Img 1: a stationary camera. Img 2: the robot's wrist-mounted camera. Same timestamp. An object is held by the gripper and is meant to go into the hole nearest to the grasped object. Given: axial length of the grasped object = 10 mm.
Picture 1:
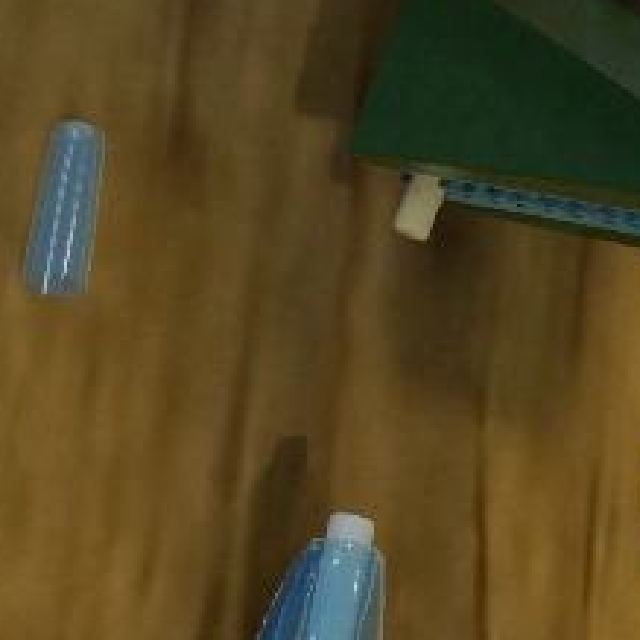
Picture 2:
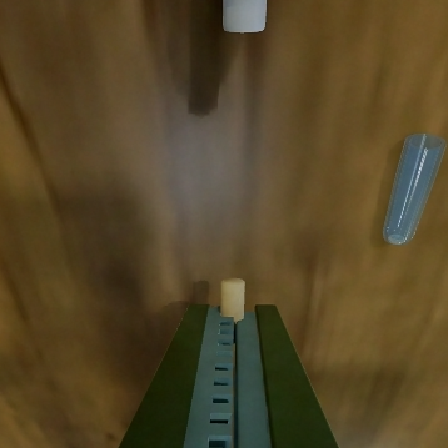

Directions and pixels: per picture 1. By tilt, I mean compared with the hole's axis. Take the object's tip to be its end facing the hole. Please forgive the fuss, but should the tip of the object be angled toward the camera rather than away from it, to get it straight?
Yes
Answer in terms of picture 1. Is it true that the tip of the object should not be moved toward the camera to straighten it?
No
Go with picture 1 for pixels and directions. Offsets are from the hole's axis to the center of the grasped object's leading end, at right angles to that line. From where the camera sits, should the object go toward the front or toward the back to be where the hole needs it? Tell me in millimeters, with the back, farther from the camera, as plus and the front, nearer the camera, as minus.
-1 mm
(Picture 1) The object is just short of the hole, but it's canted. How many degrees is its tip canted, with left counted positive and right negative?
+11°
